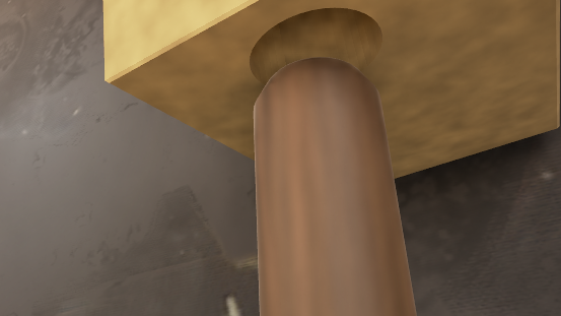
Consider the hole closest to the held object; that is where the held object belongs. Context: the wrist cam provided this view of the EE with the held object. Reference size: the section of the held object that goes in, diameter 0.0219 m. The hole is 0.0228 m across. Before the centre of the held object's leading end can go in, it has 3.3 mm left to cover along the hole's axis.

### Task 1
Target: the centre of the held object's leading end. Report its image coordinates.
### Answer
(314, 87)
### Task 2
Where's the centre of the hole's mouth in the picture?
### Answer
(315, 55)
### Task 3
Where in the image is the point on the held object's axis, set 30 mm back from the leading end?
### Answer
(329, 247)
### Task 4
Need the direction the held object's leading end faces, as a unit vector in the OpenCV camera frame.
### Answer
[-0.02, -0.89, 0.46]
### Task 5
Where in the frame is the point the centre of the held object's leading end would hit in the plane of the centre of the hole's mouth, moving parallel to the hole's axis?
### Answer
(311, 72)
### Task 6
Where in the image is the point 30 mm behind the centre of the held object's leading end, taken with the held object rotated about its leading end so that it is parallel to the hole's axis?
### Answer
(348, 251)
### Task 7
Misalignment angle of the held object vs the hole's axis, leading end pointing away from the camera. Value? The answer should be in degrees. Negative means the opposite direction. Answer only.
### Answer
+7
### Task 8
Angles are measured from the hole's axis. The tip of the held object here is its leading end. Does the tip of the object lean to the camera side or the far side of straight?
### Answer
It leans to the far side, by 7°.
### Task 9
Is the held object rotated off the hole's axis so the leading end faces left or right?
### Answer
Right
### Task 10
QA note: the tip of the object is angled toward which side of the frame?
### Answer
Right
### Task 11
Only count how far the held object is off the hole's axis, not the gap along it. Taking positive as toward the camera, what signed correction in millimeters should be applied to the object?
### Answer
+5 mm
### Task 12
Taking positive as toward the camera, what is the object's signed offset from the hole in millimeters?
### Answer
-5 mm
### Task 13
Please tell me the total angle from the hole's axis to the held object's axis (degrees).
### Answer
9 degrees
